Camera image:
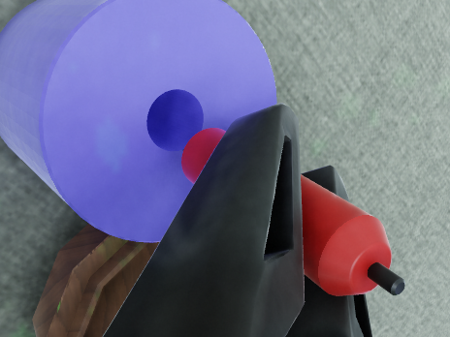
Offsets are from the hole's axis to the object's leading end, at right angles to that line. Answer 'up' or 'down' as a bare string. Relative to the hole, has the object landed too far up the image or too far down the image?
down
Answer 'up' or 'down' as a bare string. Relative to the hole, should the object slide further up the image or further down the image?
up
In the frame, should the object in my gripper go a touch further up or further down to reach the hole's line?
up
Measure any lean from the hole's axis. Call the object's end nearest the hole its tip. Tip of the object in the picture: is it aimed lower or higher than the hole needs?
higher
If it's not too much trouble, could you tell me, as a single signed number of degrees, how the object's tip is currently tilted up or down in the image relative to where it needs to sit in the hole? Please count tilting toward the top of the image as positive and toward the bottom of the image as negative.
+6.1°
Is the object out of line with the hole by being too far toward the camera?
No
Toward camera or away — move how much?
3.3 mm toward the camera.
